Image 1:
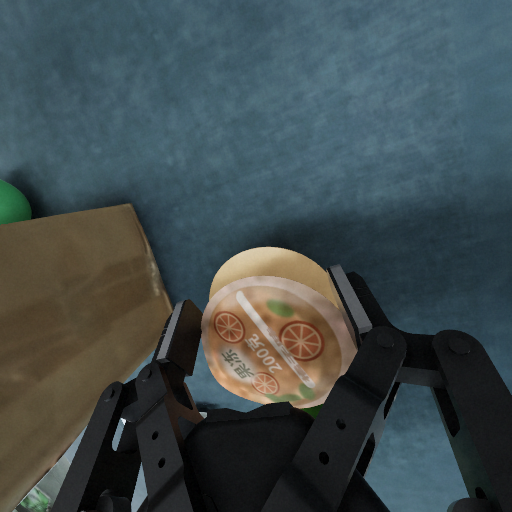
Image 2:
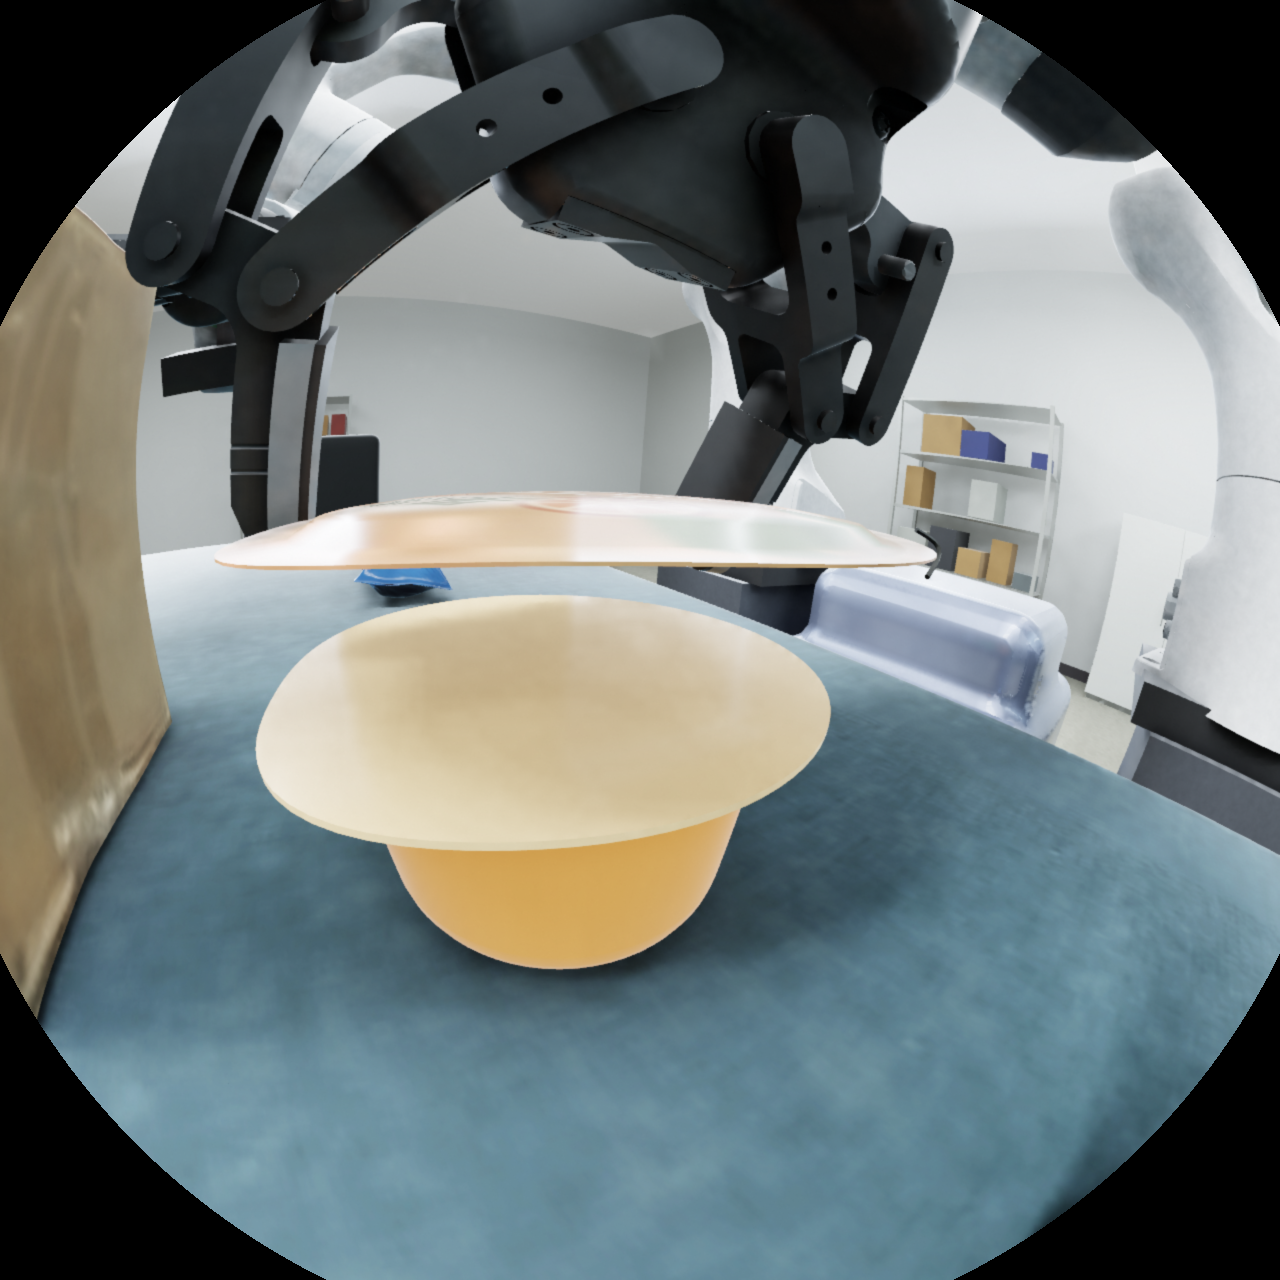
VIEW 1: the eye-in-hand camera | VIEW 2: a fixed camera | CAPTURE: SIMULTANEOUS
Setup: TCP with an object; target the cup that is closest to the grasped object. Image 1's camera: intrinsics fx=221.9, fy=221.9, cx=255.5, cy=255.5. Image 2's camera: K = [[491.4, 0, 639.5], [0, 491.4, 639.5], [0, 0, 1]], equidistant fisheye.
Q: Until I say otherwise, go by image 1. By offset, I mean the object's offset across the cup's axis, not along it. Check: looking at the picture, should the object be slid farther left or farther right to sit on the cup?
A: Farther left
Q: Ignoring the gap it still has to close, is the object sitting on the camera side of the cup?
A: No
